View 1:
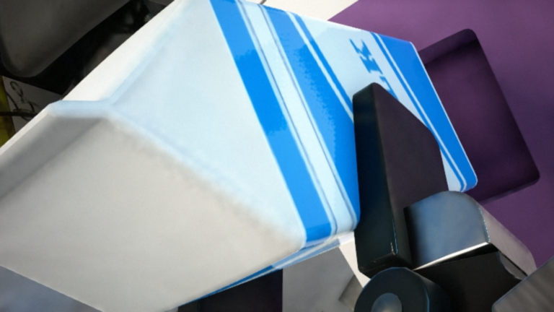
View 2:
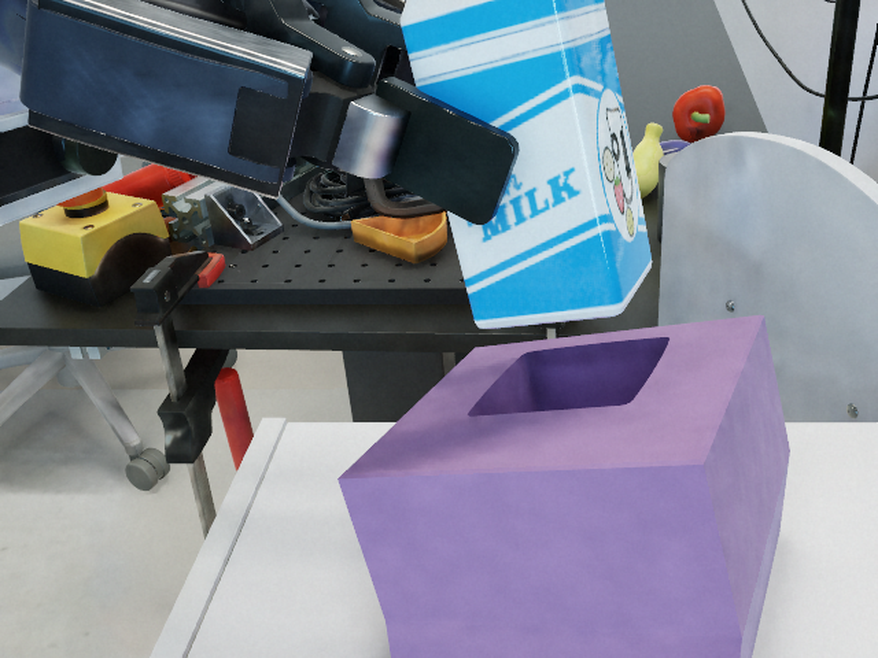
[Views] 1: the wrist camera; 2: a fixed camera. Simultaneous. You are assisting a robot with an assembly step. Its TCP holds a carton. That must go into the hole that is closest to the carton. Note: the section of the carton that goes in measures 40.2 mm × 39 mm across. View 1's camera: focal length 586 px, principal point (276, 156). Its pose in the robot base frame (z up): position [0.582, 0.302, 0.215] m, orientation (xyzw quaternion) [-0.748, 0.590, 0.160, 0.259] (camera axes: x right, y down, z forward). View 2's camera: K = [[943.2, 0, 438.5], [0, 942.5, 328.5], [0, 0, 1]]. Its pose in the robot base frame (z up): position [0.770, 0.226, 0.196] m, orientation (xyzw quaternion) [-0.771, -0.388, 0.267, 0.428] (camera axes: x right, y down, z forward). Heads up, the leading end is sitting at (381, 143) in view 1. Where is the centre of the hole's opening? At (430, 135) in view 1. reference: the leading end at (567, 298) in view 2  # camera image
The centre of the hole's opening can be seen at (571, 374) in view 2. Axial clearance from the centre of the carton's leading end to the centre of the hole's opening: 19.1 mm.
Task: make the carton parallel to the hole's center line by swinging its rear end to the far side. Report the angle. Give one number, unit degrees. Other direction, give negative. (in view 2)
+1

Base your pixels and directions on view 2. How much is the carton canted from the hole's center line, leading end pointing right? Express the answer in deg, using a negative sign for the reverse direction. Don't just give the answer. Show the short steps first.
Leading end at (567, 298)
50 mm back along its center line: (526, 109)
If it were straight, that would be at (520, 110)
The difference has a component of 6.4 px right
At about 4.09 px/mm, that's 6.4 / 4.09 = 1.6 mm
Its rear end leans asin(1.6 / 50) = 2° that way, so its leading end points left
Final answer: -2

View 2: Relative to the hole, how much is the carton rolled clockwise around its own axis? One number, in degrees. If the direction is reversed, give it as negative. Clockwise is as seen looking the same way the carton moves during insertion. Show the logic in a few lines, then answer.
Across its leading end, its midline runs from (500, 306) to (639, 290)
Matched to the hole, that would run from (501, 305) to (638, 292)
So it's rolled about 2° counterclockwise
Final answer: -2

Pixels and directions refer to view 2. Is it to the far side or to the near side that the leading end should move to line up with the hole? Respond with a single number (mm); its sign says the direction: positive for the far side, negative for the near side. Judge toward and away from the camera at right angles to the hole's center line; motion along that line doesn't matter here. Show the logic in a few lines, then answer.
View 2: leading end at (567, 298), hole at (571, 374)
View 1: leading end at (381, 143), hole at (430, 135)
Let g be the gap along the axis, d the offset away from view 2's camera, and s the offset to the right in view 2
s ≈ 3.9 mm
In view 2 it looks 19.5 mm out along the axis: 0.94 g + 0.34 d = 19.5
In view 1 it looks 12.3 mm out along the axis: 0.35 g + 0.77 d + 0.54 s = 12.3
Solving: g = 19.1 mm, d = 4.6 mm
Final answer: -4.6
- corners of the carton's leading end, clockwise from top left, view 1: (298, 110), (413, 40), (482, 183), (352, 238)
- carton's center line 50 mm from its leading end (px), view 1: (267, 155)
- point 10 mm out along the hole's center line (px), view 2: (562, 339)
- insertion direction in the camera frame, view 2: [0.27, 0.93, 0.26]
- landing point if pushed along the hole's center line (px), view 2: (584, 365)
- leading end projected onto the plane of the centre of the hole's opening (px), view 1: (409, 137)
